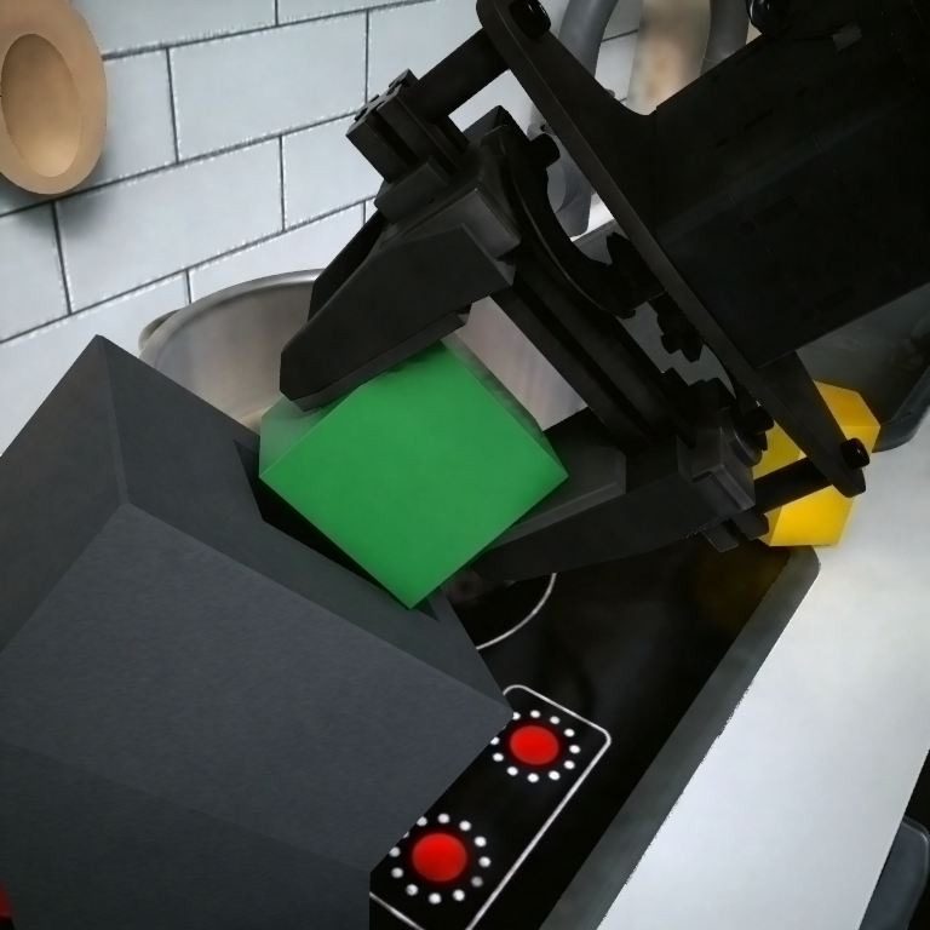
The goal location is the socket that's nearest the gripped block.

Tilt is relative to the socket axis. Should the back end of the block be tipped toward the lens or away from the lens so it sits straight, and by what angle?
Away from the lens, 2°
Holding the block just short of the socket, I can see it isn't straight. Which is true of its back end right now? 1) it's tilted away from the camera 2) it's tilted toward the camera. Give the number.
2
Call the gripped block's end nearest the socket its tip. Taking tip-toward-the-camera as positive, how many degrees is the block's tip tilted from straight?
-2 degrees
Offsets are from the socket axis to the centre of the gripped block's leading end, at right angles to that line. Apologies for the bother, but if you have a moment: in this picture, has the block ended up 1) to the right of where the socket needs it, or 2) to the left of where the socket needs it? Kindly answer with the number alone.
2
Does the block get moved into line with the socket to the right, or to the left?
right
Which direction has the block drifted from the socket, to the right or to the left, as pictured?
It has drifted to the left.
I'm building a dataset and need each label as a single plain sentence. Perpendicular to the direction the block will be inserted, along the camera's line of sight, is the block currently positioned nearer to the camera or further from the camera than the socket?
It is positioned nearer to the camera.
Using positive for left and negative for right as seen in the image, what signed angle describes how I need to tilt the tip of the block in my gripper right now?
-8°
